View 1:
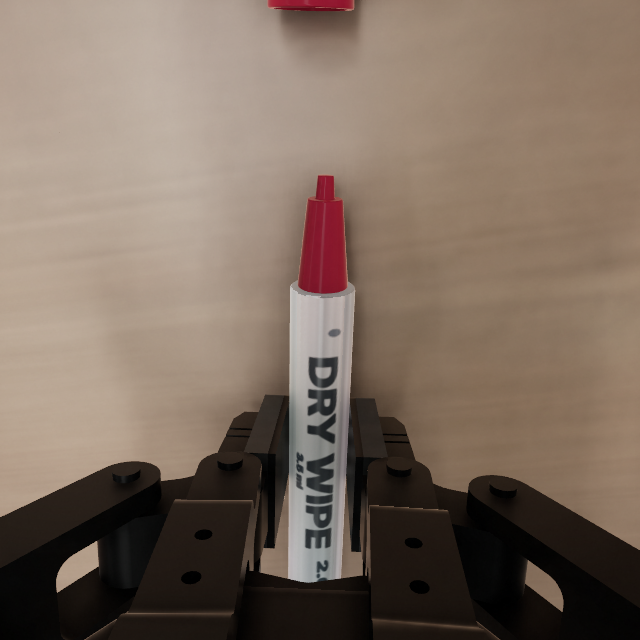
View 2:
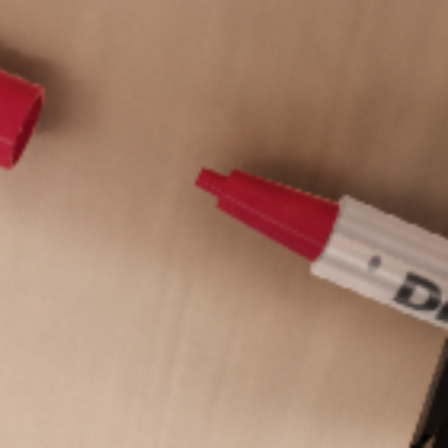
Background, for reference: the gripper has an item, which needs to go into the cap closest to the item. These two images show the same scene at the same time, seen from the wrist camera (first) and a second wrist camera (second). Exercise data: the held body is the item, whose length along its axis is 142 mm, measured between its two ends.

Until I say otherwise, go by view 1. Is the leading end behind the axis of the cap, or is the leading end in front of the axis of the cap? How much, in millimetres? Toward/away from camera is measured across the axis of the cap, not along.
behind, 2 mm

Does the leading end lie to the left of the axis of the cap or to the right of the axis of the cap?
right

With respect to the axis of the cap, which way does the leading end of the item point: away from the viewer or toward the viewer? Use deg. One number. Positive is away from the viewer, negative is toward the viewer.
5

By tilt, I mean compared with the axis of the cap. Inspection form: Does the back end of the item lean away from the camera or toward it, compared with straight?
The back end leans 5° toward the camera.

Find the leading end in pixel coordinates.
[325, 175]

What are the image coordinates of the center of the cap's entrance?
[310, 9]

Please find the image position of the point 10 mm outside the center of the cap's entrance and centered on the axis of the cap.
[310, 65]

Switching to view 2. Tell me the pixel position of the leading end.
[198, 175]

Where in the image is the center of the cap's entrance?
[27, 129]

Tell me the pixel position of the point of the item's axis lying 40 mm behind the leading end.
[398, 264]

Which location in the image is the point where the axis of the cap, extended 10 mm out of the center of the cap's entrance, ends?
[77, 150]

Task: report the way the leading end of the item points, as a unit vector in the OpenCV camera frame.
[-0.91, -0.41, 0.02]

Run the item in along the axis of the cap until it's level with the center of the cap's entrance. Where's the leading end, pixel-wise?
[35, 108]

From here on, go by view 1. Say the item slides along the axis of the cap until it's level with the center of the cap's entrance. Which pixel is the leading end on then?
[329, 10]
